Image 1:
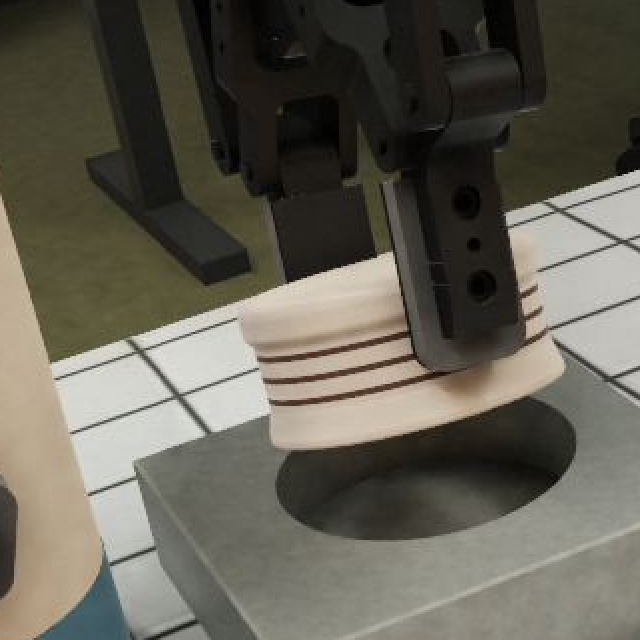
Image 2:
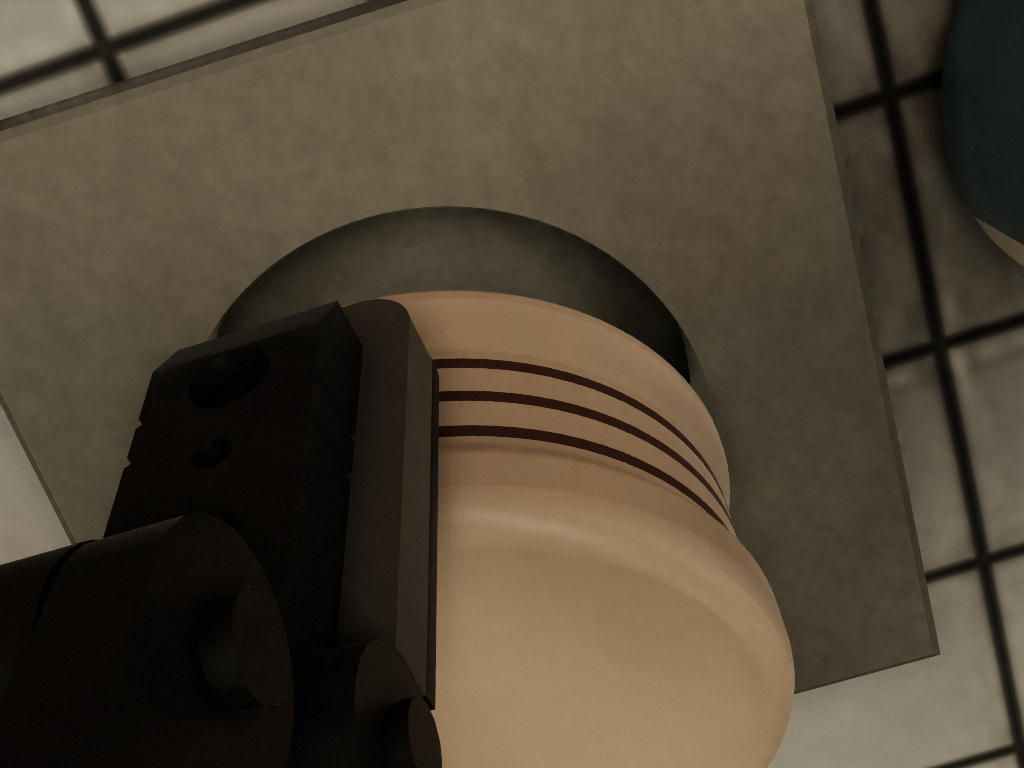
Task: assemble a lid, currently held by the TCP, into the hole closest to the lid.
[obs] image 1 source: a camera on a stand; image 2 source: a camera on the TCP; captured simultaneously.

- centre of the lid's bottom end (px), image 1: (418,405)
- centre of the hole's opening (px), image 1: (425,459)
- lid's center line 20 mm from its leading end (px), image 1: (395,314)
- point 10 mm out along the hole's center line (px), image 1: (417,419)
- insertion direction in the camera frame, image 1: [0.16, 0.86, 0.49]
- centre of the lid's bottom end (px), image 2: (443,523)
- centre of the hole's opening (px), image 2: (450,470)
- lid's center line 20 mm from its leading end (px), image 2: (453,667)
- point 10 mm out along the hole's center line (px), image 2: (450,508)
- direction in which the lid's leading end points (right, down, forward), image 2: [-0.10, -0.63, 0.77]
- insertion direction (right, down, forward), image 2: [-0.04, -0.37, 0.93]
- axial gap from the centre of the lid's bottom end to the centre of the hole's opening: 13.0 mm
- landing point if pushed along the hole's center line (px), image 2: (444,472)
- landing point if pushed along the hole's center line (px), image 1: (428,458)

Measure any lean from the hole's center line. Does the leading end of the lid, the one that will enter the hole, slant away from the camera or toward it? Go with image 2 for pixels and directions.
toward

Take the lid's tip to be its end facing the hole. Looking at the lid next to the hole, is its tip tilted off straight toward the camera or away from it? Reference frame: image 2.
Its tip is tilted off toward the camera.

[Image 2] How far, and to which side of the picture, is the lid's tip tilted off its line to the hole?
4° to the left

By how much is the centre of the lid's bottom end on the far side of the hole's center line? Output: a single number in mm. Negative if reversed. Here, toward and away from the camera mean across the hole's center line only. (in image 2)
0.3

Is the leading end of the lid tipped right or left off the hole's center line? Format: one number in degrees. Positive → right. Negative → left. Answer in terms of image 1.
4
